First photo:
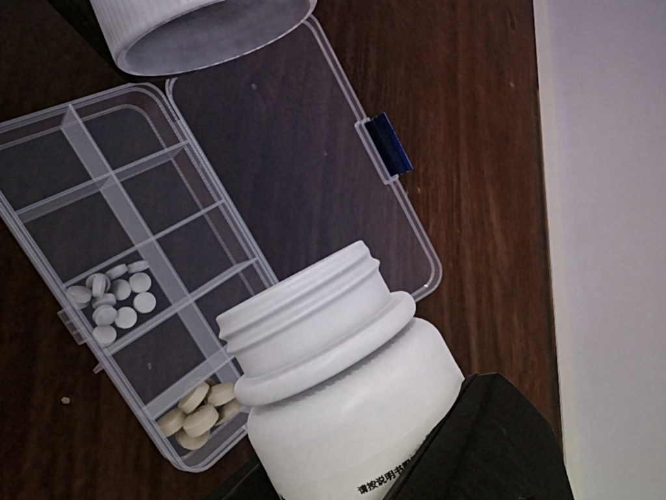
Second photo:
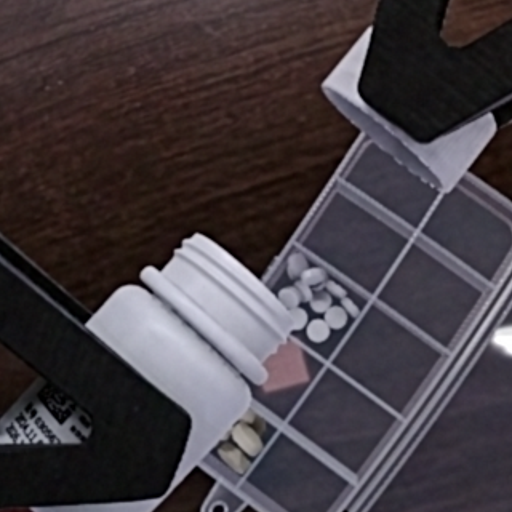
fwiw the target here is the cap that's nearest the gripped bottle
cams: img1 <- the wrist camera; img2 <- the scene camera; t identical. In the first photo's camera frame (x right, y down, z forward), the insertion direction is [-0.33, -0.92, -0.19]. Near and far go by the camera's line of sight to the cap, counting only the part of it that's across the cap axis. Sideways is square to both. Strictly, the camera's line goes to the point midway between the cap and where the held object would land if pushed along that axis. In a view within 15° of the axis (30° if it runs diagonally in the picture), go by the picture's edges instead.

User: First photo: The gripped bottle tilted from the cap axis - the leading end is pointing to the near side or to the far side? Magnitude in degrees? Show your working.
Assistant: Leading end at (290, 277)
30 mm back along its center line: (382, 450)
If it were straight, that would be at (354, 444)
The difference has a component of 21.6 px to the near side
At about 3.68 px/mm, that's 21.6 / 3.68 = 5.9 mm
Its tail end leans asin(5.9 / 30) = 11° that way, so its leading end points to the far side
So: 11° to the far side
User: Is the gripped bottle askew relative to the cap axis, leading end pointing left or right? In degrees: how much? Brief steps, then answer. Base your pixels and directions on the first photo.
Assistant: Leading end at (290, 277)
30 mm back along its center line: (382, 450)
If it were straight, that would be at (354, 444)
The difference has a component of 24.5 px right
At about 6.33 px/mm, that's 24.5 / 6.33 = 3.9 mm
Its tail end leans asin(3.9 / 30) = 7° that way, so its leading end points left
So: 7° left
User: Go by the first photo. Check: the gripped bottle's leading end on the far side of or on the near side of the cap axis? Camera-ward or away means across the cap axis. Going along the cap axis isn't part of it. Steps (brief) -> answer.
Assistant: The first photo: leading end at (290, 277), cap at (220, 37)
The second photo: leading end at (246, 279), cap at (384, 139)
Let g be the gap along the axis, d the offset away from the first photo's camera, and s the offset to the right in the first photo
s ≈ -2.7 mm
In the first photo it looks 34.3 mm out along the axis: 0.97 g + 0.26 d = 34.3
In the second photo it looks -3.2 mm across the axis (right is positive): 0.64 d + 0.77 s = -3.2
Solving: g = 35.8 mm, d = -1.8 mm
So: near side
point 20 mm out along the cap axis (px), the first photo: (269, 171)
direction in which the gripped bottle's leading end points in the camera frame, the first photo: [-0.47, -0.88, 0.00]
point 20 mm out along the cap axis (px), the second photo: (315, 224)
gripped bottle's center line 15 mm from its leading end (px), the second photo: (191, 339)
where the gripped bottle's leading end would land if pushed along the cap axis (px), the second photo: (371, 128)
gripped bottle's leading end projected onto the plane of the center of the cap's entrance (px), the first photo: (200, 40)
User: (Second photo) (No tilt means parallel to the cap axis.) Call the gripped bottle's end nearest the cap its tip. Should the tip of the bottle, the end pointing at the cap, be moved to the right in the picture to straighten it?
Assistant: No
